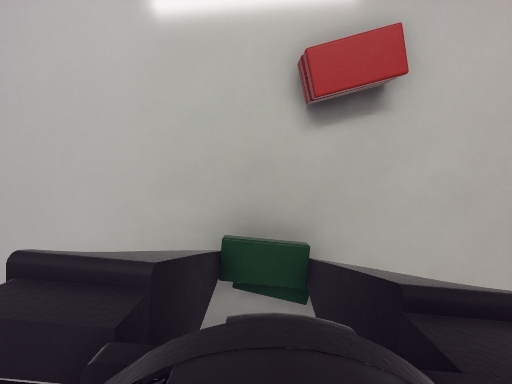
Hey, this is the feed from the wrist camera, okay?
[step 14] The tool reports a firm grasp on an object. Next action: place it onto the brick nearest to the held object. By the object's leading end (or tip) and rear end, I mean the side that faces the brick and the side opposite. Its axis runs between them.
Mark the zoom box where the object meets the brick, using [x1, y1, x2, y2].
[170, 160, 370, 360]
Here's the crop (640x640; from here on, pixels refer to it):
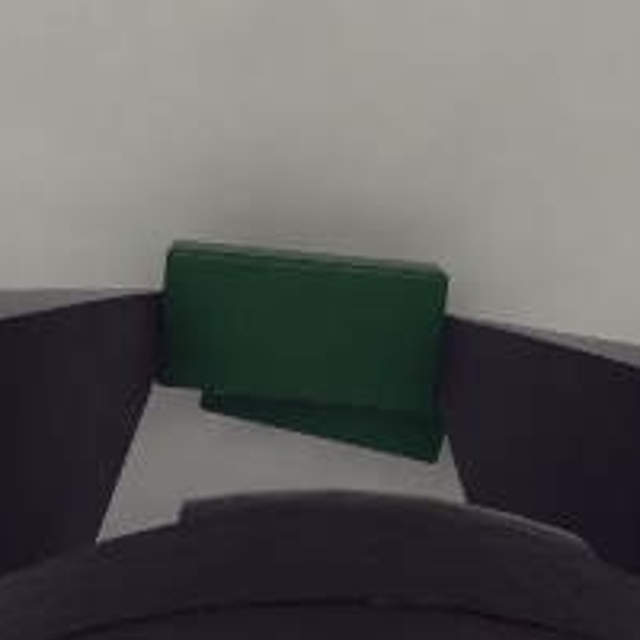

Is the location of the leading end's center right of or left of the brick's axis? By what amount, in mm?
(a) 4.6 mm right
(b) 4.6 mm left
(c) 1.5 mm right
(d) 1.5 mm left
b

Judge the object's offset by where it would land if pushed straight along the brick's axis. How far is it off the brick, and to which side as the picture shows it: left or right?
4.6 mm to the left

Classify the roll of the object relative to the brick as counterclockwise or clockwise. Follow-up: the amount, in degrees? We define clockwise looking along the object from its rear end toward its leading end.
8.7° counterclockwise

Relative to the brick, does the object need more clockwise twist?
Yes.

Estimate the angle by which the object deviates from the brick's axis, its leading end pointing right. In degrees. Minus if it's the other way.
-0.6

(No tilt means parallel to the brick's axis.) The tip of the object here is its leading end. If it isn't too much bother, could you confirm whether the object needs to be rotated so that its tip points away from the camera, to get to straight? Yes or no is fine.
No

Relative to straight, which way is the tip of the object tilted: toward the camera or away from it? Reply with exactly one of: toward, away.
away

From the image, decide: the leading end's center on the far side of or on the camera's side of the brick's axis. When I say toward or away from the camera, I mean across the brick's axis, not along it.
Camera's side

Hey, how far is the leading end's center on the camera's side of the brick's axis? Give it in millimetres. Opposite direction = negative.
15.7

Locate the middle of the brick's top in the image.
[333, 384]

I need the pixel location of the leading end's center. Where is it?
[300, 316]

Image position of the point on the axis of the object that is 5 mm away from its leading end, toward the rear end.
[301, 327]

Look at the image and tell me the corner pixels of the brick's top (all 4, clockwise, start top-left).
[224, 295], [473, 355], [437, 469], [195, 412]

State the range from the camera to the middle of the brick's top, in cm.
14.9 cm

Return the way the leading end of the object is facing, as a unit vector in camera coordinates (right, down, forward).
[0.02, -0.07, 1.00]

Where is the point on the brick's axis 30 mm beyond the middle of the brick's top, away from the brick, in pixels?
[344, 499]

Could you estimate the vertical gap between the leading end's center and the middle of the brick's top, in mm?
7.1

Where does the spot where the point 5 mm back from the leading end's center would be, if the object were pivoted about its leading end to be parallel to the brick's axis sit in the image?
[301, 331]

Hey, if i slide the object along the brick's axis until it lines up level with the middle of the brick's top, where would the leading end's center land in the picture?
[300, 298]

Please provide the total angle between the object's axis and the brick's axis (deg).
6.5
